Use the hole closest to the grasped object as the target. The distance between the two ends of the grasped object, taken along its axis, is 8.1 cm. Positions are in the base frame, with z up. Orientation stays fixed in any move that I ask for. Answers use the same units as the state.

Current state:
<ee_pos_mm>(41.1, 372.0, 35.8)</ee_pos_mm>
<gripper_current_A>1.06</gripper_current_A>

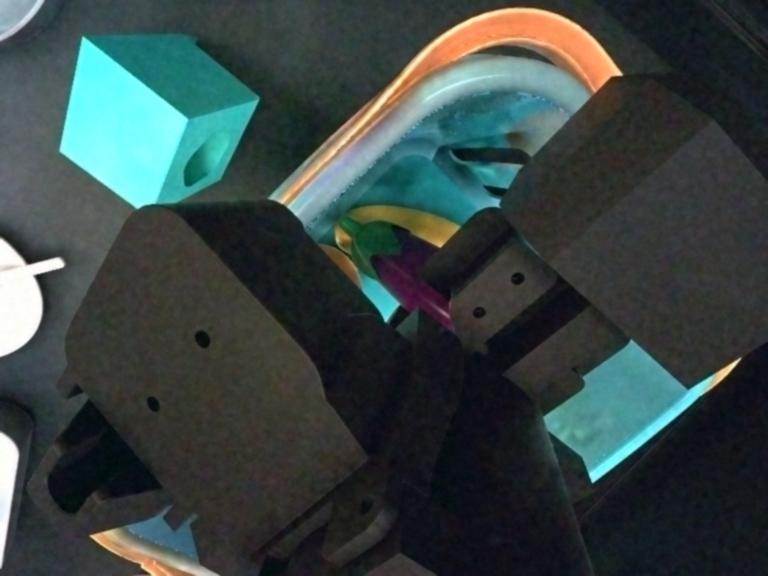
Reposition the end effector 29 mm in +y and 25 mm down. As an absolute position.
(41.1, 401.0, 10.8)
